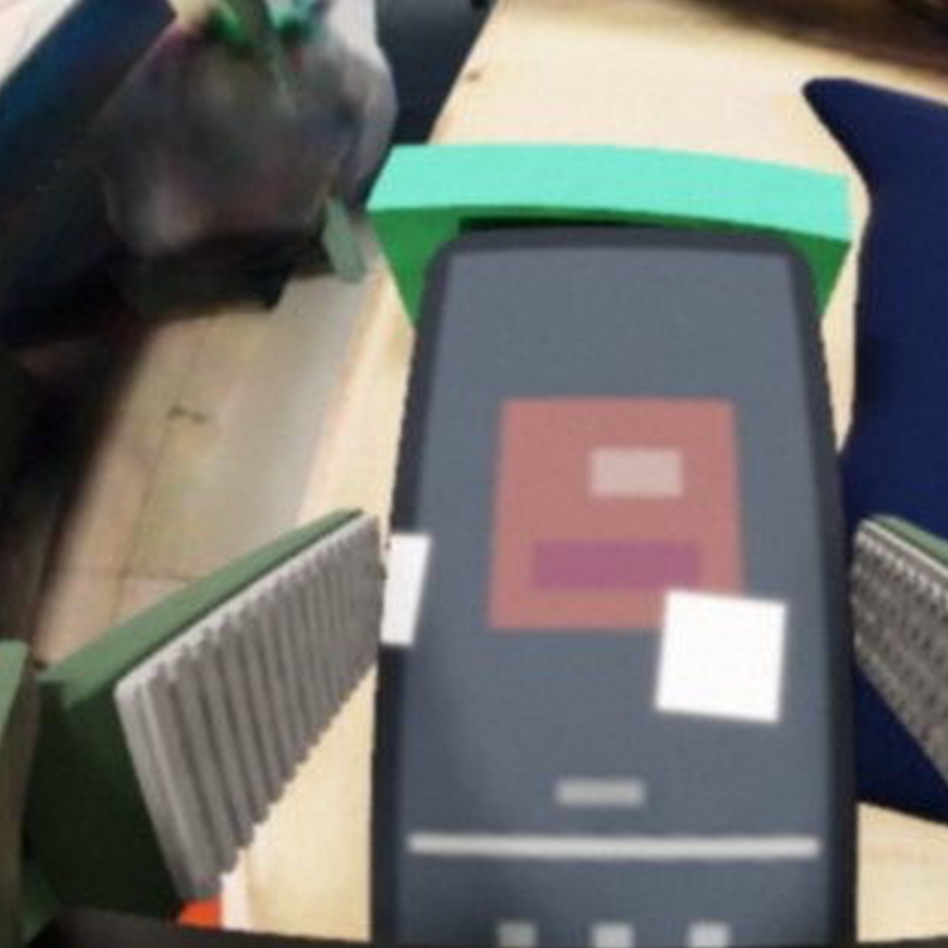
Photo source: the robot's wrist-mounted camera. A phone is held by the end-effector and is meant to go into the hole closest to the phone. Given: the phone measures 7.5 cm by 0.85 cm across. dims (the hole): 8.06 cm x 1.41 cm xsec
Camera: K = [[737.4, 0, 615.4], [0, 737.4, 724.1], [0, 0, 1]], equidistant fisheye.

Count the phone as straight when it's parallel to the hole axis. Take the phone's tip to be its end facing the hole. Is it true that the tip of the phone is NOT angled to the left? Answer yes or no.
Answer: no
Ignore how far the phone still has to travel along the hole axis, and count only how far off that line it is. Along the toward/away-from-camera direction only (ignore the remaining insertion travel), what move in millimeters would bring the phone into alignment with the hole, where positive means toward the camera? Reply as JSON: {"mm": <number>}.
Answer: {"mm": -25}
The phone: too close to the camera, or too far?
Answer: Too close
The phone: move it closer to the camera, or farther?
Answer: Farther
